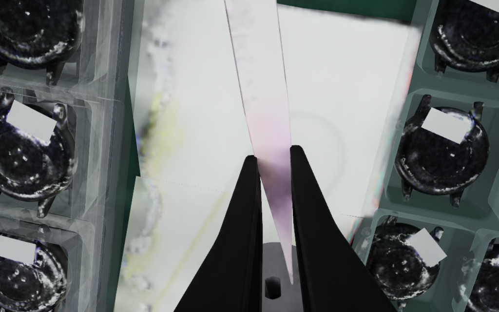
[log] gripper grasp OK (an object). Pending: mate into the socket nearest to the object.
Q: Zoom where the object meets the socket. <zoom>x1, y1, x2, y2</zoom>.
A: <zoom>250, 212, 350, 312</zoom>
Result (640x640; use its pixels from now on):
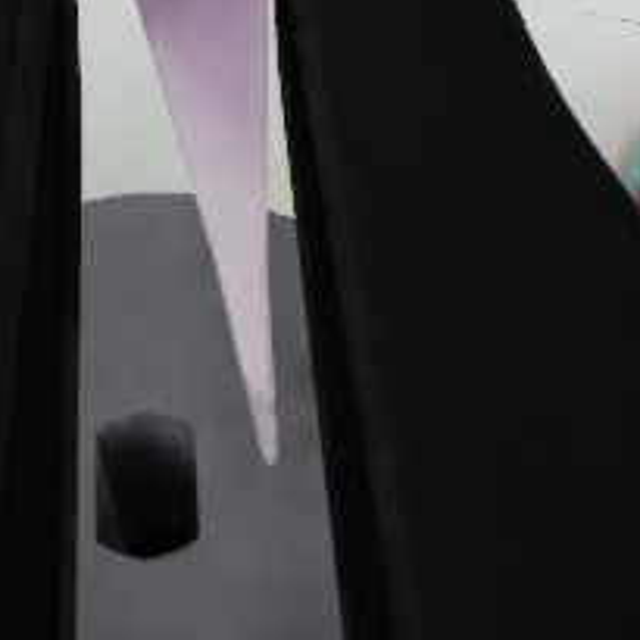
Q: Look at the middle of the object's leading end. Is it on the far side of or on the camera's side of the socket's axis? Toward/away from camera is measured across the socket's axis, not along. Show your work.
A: Leading end at (268, 423), socket at (145, 484)
Gap along the axis ≈ 2.0 mm
Pushed straight in, it lands at (270, 436)
Its miss has a component of 22.5 px away from the camera
Scale that way ≈ 14.49 px/mm
Offset = 22.5 / 14.49 = 1.6 mm
Answer: far side
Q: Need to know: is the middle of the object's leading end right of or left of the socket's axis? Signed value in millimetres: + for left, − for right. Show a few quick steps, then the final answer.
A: Leading end at (268, 423), socket at (145, 484)
Gap along the axis ≈ 2.0 mm
Pushed straight in, it lands at (270, 436)
Its miss has a component of 131.6 px right
Scale that way ≈ 15.21 px/mm
Offset = 131.6 / 15.21 = 8.7 mm
Answer: -8.7
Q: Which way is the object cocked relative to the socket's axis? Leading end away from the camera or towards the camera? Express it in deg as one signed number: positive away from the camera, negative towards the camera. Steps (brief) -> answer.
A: If it were straight, the object would be seen about 26° from end-on
It's seen about 30° from end-on
Its tail end leans 30 - 26 = 4° away from the camera, so its leading end points towards the camera
Answer: -4
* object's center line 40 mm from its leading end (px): (211, 45)
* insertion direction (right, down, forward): [0.15, 0.68, 0.72]
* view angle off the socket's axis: 25°
